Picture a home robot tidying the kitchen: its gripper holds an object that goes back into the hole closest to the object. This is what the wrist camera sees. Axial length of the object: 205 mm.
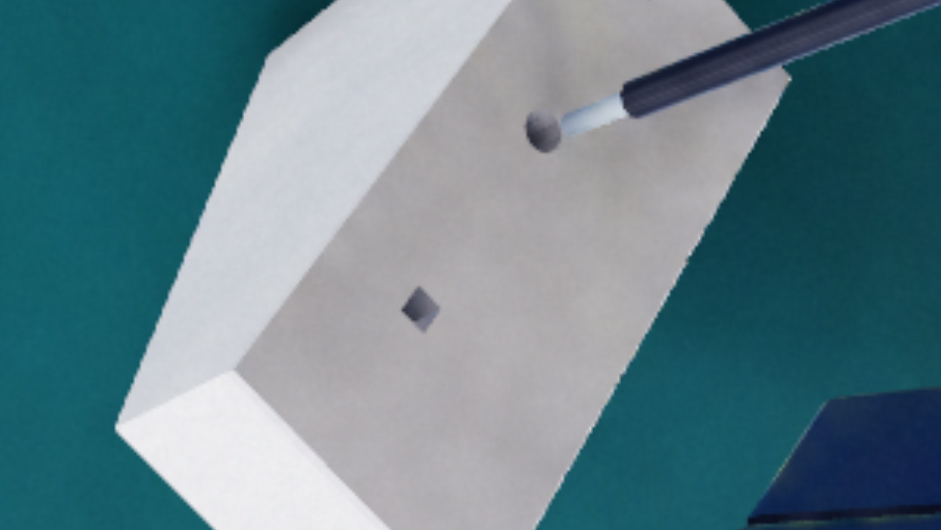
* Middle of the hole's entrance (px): (543, 130)
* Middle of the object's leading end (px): (569, 125)
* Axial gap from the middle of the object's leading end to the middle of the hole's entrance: 2.1 mm
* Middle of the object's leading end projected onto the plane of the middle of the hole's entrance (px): (555, 131)
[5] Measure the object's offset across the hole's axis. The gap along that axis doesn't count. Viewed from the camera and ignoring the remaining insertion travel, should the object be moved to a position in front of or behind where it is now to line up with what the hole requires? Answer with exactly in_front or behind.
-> in_front
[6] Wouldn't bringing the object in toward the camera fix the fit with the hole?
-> Yes
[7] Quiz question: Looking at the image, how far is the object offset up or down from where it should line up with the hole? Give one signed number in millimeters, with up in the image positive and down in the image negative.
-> -0.7 mm
